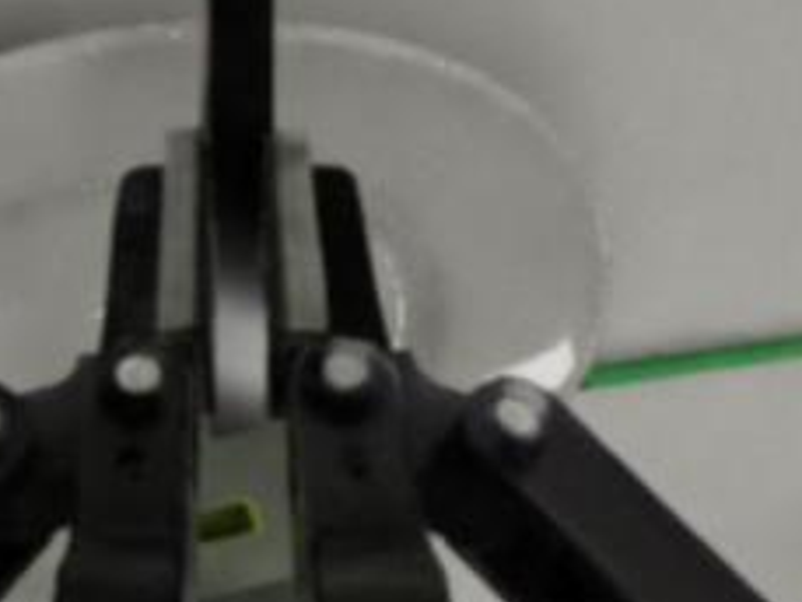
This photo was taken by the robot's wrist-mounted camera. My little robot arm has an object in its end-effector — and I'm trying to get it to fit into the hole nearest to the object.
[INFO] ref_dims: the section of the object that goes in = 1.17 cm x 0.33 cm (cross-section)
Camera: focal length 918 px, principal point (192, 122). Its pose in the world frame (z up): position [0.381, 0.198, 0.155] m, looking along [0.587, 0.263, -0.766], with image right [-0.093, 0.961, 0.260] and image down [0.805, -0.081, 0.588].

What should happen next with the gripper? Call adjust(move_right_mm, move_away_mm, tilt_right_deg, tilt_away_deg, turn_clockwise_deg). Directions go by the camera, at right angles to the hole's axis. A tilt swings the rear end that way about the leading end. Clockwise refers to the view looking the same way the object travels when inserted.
adjust(0.1, 0.0, 7, 2, -2)
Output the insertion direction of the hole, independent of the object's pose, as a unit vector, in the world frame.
[1.00, 0.00, 0.00]
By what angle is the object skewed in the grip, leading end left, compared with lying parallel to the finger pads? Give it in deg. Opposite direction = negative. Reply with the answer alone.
+1
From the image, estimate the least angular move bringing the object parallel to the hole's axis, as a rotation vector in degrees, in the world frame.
[0, 1, -7]
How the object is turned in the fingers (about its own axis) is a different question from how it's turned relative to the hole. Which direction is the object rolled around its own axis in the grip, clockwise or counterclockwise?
counterclockwise
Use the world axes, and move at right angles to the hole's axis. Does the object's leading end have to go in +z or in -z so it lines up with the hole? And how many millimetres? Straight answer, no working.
+z, 0.1 mm
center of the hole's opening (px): (217, 523)
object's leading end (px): (235, 428)
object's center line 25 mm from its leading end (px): (235, 345)
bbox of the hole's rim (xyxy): [178, 501, 256, 547]
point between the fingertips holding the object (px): (234, 167)
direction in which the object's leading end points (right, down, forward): [0.03, 0.80, 0.60]
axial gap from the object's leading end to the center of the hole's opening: 34.4 mm
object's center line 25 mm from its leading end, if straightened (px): (251, 344)
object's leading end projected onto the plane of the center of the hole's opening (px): (216, 523)
